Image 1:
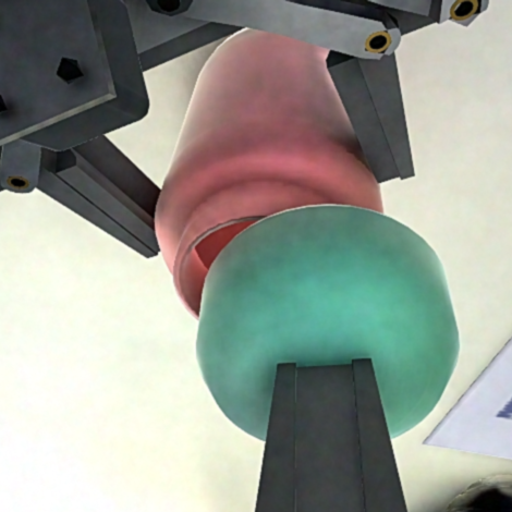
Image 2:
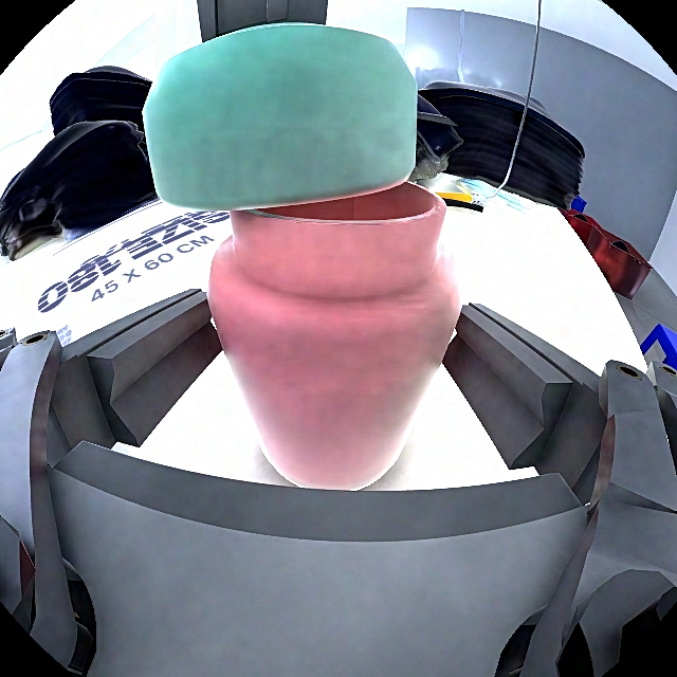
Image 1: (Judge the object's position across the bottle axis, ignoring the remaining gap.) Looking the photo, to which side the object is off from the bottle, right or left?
Right

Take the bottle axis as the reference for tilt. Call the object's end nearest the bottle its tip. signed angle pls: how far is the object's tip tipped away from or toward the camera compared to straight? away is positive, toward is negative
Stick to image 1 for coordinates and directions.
+4°

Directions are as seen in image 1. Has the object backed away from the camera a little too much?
Yes
